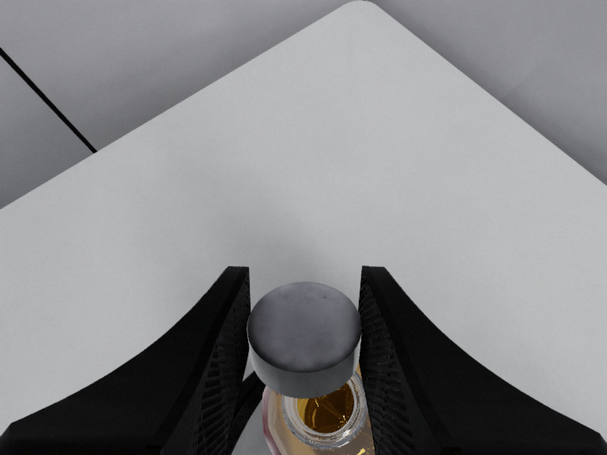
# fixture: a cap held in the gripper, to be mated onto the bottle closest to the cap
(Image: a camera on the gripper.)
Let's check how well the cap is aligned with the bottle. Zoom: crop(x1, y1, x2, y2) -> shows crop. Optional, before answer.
crop(170, 185, 440, 455)
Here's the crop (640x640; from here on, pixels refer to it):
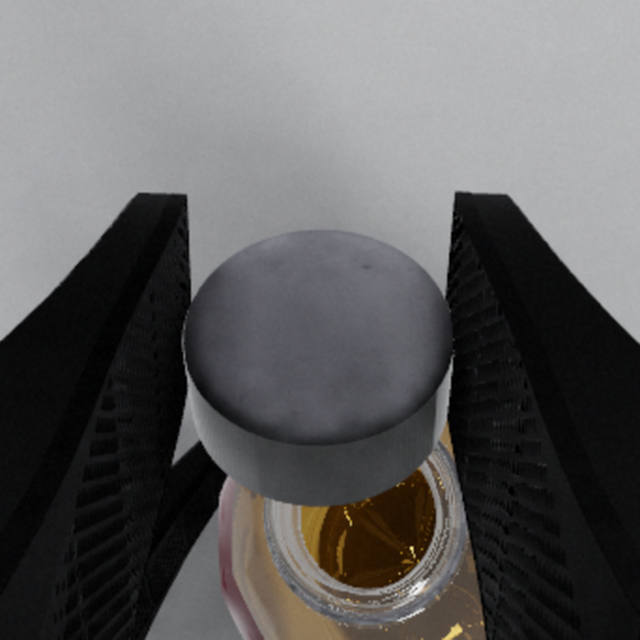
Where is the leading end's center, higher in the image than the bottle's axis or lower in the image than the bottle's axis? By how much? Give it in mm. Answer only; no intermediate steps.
9.9 mm higher
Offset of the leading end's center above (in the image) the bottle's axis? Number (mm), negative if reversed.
9.9
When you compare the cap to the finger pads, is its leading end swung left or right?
right
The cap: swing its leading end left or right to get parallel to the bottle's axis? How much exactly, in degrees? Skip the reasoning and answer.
5.0 degrees right
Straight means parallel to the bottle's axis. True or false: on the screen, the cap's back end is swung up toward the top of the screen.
True
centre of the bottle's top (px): [357, 500]
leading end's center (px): [320, 391]
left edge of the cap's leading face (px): [193, 387]
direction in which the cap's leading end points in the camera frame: [0.02, 0.79, 0.61]
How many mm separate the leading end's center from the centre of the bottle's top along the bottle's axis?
Unclear when looking along the axis: about 22 to 39 mm. A look from the side would settle it.
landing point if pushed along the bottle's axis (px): [341, 424]
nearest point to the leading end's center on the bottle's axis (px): [338, 480]
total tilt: 27.4 degrees
